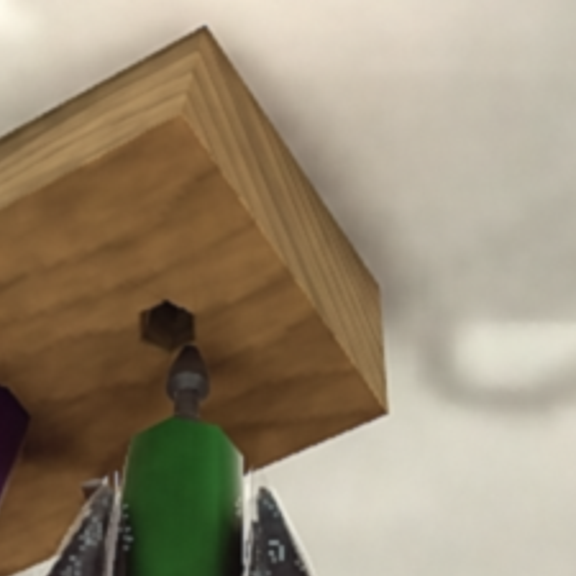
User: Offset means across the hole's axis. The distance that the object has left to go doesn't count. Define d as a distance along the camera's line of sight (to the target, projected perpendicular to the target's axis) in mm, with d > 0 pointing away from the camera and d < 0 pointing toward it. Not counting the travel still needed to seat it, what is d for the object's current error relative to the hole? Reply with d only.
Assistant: 1.2

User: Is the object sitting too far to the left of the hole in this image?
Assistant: No

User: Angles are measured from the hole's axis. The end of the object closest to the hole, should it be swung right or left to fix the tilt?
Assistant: It should be swung right.

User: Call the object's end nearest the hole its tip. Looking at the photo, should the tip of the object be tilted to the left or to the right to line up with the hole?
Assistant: To the right.
